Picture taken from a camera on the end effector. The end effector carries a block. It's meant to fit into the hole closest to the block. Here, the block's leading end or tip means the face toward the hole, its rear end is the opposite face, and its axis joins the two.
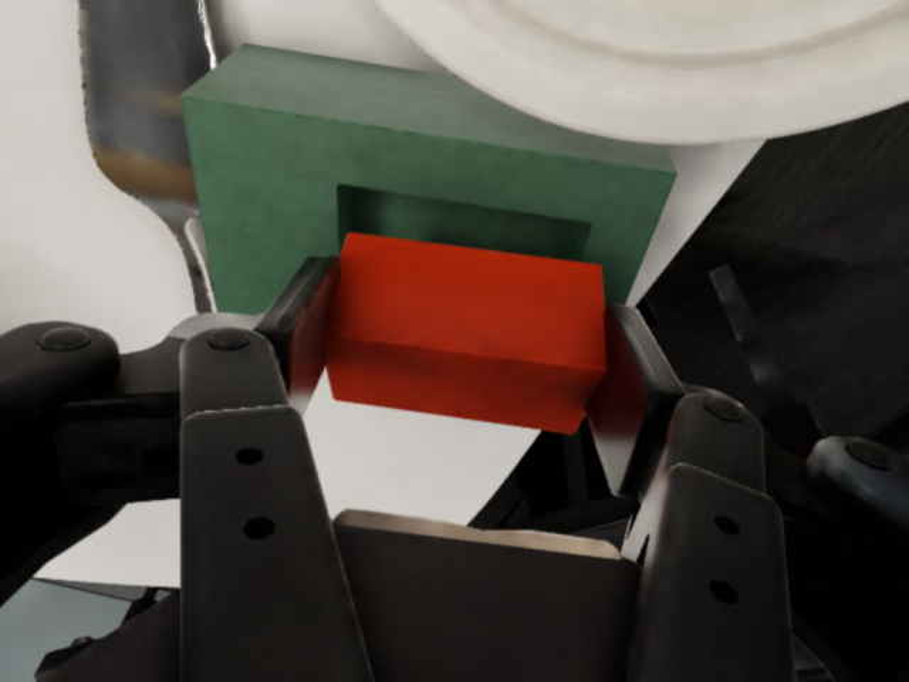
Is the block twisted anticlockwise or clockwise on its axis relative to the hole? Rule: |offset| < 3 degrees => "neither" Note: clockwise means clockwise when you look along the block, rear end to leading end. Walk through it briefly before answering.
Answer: Across its leading end, its midline runs from (351, 271) to (585, 302)
Matched to the hole, that would run from (351, 269) to (584, 304)
So it's rolled about 1° anticlockwise
Answer: neither
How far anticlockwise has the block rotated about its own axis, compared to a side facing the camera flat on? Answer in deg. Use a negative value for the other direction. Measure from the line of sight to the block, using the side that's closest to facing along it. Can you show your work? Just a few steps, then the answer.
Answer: Across its leading end, its midline runs from (351, 271) to (585, 302)
Square to the camera, that would run from (351, 273) to (586, 300)
So it's rolled about 1° clockwise
Answer: -1
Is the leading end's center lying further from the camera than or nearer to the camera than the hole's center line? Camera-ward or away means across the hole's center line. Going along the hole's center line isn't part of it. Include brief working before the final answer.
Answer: Leading end at (468, 287), hole at (456, 260)
Gap along the axis ≈ 9.5 mm
Pushed straight in, it lands at (471, 265)
Its miss has a component of 2.6 px further from the camera
Scale that way ≈ 3.3 px/mm
Offset = 2.6 / 3.3 = 0.8 mm
Answer: Further
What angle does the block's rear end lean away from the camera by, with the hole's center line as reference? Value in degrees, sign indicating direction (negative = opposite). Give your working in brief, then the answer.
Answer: If it were straight, the block would be seen about 36° from end-on
It's seen about 49° from end-on
Its rear end leans 49 - 36 = 13° further from the camera, so its leading end points nearer to the camera
Answer: +13
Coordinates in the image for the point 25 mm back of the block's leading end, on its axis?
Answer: (458, 373)
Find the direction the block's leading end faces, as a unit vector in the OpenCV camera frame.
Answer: [0.10, -0.81, 0.58]
